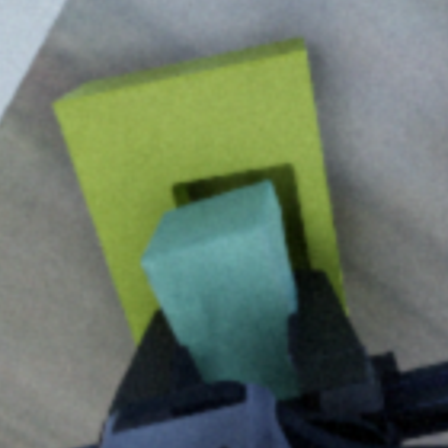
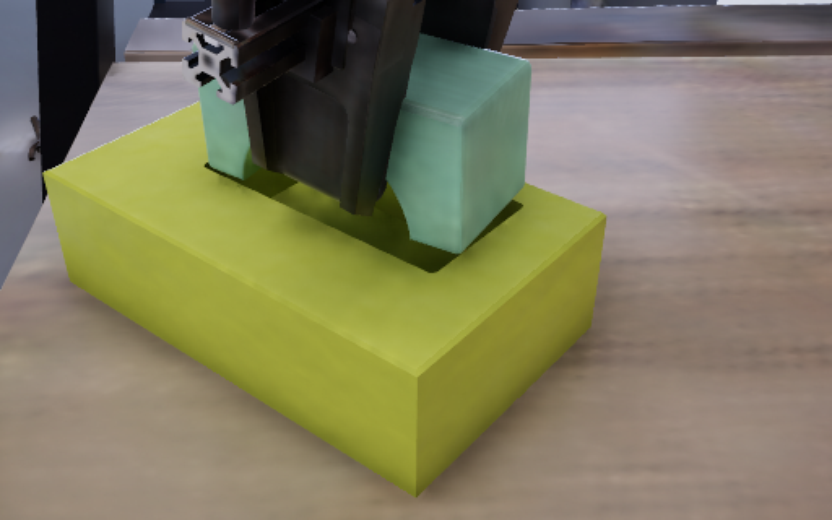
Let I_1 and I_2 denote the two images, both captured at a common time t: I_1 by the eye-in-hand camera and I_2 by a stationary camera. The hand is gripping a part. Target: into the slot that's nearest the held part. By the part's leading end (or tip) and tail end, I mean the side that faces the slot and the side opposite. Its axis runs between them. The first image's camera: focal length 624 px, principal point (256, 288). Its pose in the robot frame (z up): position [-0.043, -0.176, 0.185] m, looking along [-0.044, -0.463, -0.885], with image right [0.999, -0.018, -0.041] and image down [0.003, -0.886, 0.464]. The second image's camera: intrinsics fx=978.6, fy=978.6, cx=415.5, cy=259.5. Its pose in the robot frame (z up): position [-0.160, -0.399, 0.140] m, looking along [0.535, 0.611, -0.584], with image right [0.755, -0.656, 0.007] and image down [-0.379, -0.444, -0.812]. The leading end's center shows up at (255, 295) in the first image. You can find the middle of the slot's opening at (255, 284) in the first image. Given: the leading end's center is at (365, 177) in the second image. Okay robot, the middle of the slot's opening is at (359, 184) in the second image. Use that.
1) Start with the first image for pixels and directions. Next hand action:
Turn the part 8 degrees clockwise, as seen from its tail end. Shift the part 2.0 mm toward the viewer. Then guide it straight in.
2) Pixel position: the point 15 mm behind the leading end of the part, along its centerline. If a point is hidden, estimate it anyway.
(252, 324)
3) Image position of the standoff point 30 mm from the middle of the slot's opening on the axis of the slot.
(250, 342)
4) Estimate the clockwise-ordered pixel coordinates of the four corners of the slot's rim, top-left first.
(170, 184), (292, 161), (330, 370), (225, 385)
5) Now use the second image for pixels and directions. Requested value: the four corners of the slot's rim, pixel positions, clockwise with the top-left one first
(201, 165), (302, 113), (526, 204), (432, 275)
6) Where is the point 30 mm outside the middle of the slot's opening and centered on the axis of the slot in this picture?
(354, 54)
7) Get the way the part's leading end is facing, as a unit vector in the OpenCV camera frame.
[-0.01, 0.80, 0.61]
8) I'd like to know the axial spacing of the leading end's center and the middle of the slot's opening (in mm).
2.6
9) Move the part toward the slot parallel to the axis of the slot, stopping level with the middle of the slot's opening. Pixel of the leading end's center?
(365, 188)
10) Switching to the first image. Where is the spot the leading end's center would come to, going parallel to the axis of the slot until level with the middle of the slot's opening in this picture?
(256, 290)
